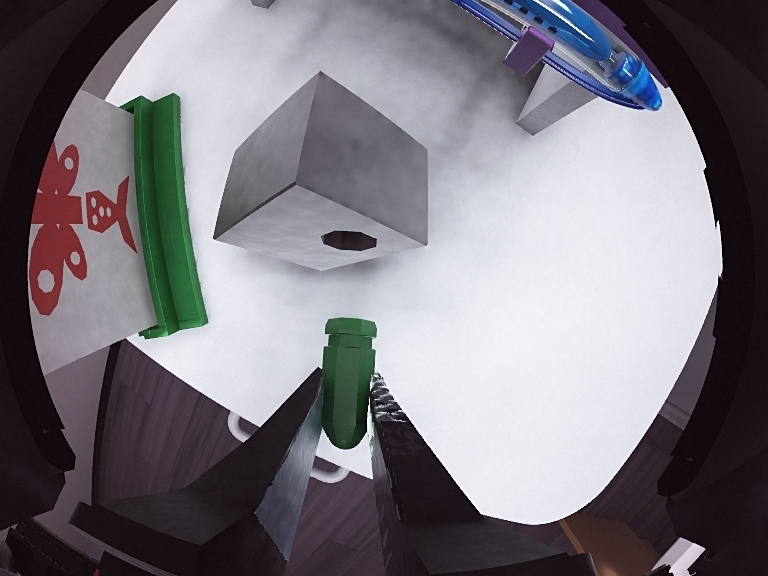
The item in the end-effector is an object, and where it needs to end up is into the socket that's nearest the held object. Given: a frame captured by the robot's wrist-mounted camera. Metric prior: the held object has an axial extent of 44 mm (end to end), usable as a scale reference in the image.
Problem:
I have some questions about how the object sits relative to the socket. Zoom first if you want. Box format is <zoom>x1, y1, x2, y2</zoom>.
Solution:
<zoom>180, 140, 520, 480</zoom>
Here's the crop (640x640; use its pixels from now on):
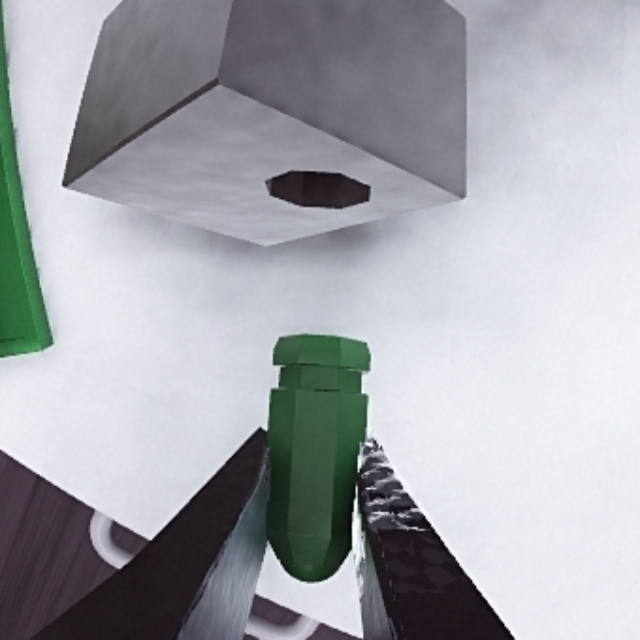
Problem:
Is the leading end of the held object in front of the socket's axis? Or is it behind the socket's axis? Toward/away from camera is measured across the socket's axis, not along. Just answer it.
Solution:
behind
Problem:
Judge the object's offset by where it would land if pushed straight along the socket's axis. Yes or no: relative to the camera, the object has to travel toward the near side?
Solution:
Yes
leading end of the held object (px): [323, 340]
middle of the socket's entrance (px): [318, 191]
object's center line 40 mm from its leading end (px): [310, 561]
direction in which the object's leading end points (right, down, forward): [0.05, -0.97, 0.24]
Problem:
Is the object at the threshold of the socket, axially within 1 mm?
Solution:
no
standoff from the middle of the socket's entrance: 25.0 mm
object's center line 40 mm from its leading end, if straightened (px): [311, 561]
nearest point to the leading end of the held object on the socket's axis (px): [306, 333]
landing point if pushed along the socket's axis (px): [333, 208]
